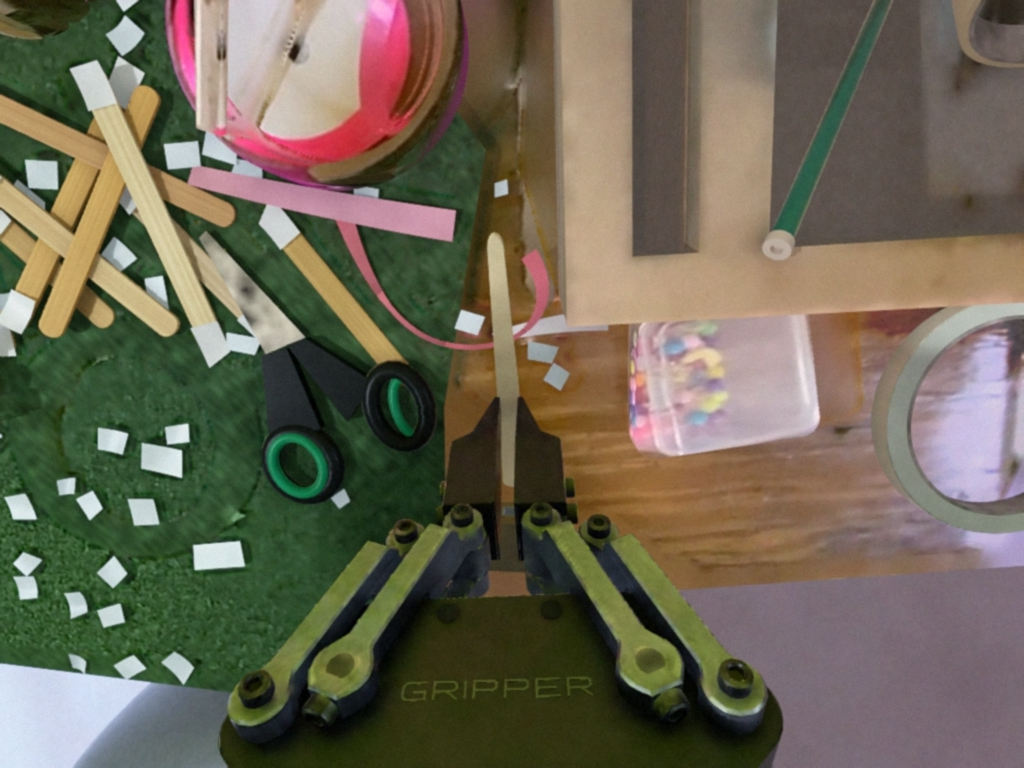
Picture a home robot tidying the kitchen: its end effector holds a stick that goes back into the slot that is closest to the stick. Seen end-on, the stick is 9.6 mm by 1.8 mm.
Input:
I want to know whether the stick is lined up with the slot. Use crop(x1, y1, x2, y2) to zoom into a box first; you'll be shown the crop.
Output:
crop(450, 390, 600, 540)
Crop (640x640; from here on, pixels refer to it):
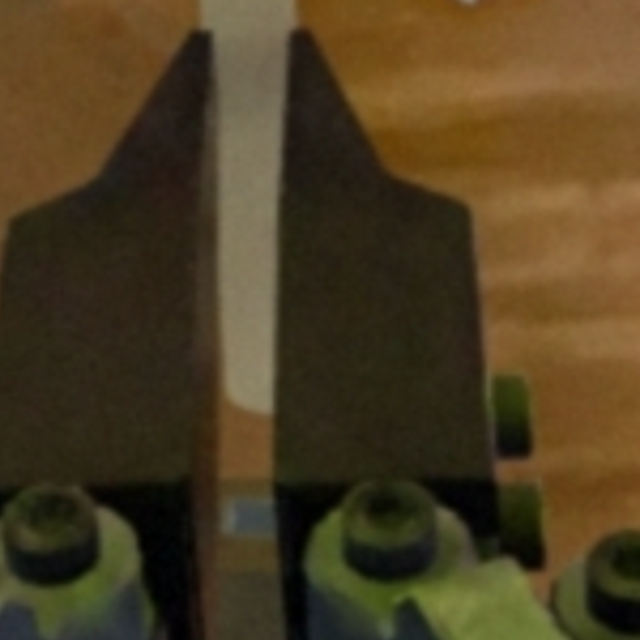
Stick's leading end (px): [281, 407]
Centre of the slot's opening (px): [292, 518]
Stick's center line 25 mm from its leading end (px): [267, 232]
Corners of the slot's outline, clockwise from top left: [232, 500], [355, 504], [353, 537], [228, 533]
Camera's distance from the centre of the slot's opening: 25.1 cm
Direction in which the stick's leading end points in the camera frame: [0.05, 0.70, 0.72]
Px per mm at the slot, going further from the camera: 8.7
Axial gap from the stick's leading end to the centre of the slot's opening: 1.36 cm
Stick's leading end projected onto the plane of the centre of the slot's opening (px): [290, 502]
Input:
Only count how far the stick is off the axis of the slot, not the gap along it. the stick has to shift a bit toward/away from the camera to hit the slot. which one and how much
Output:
toward, 1.9 mm
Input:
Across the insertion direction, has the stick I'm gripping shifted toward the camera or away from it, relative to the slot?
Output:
It has shifted away from the camera.
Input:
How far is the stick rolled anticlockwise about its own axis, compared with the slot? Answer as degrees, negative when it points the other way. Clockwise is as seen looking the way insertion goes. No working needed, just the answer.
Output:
6
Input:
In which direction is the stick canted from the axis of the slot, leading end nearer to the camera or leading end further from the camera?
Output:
Further
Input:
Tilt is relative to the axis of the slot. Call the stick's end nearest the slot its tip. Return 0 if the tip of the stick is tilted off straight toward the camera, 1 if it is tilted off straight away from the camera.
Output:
1
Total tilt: 5°
